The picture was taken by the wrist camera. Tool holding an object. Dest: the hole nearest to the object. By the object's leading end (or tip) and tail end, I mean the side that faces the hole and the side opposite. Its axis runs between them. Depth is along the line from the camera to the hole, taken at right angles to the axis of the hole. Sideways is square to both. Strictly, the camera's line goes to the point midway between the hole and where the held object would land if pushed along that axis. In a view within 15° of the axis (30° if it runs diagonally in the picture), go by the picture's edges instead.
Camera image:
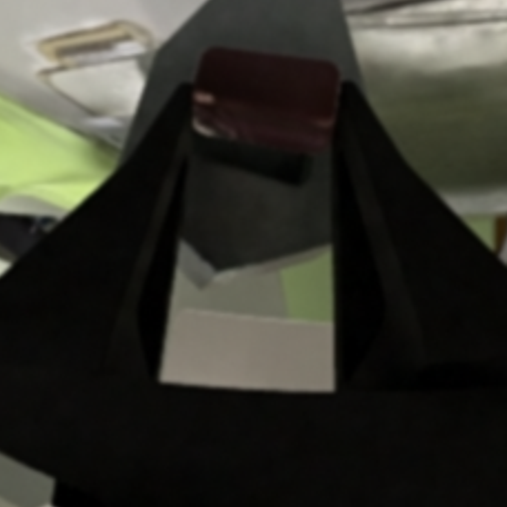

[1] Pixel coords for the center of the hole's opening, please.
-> (250, 143)
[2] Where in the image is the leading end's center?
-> (264, 119)
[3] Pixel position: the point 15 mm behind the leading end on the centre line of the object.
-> (258, 93)
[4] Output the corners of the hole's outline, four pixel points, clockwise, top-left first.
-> (195, 96), (319, 132), (307, 189), (178, 152)
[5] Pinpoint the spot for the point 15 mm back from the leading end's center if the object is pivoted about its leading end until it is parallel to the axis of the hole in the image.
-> (278, 95)
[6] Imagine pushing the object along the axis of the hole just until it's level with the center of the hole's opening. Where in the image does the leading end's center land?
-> (251, 142)
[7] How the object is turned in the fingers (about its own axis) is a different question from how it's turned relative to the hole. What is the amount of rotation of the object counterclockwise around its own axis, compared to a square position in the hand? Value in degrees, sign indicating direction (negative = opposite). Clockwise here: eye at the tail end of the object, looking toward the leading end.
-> -9
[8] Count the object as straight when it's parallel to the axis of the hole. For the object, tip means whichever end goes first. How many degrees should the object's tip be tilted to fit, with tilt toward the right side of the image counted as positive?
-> -15°
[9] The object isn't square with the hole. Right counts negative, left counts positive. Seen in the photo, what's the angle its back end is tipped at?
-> 15°
